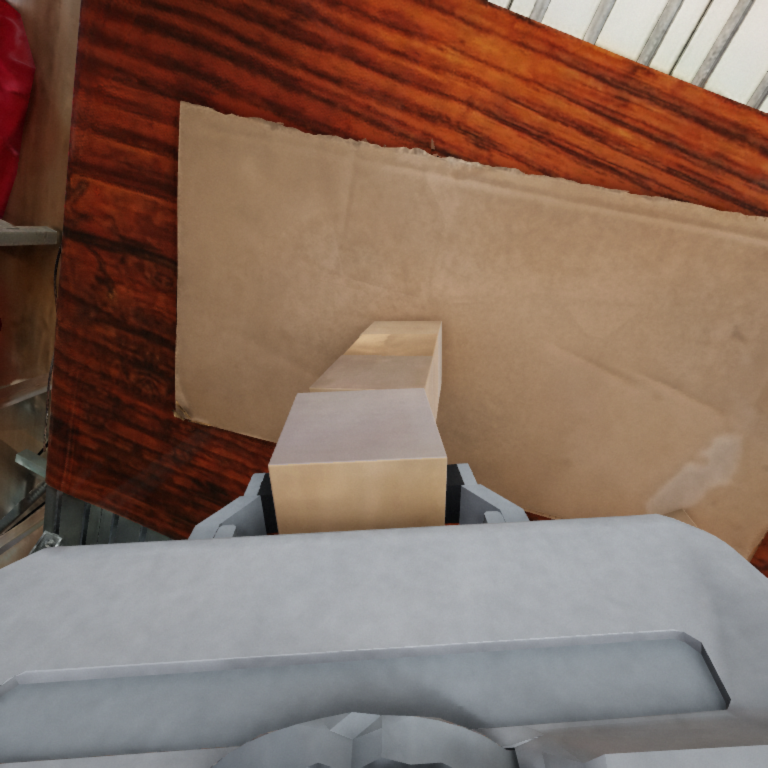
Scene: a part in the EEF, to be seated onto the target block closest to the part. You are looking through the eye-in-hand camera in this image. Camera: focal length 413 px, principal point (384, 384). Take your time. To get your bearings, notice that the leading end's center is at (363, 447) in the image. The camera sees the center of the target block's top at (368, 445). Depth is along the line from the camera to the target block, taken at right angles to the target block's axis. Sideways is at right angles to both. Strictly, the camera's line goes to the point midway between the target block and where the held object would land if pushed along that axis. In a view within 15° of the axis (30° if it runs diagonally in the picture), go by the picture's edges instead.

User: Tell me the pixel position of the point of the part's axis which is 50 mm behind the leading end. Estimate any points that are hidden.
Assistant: (361, 516)

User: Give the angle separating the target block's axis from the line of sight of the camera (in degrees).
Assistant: 31 degrees

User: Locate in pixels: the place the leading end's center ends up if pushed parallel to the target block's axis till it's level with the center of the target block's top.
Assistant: (367, 438)

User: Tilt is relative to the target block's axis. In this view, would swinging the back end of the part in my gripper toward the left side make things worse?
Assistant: No

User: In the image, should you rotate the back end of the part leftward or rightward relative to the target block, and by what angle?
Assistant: Leftward, 12°

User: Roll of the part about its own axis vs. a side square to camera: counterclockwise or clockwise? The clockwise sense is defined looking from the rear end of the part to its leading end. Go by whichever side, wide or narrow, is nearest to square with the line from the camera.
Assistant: Counterclockwise

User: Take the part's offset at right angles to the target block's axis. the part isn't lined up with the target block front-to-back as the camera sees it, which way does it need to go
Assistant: back, away from the camera

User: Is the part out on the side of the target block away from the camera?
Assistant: No
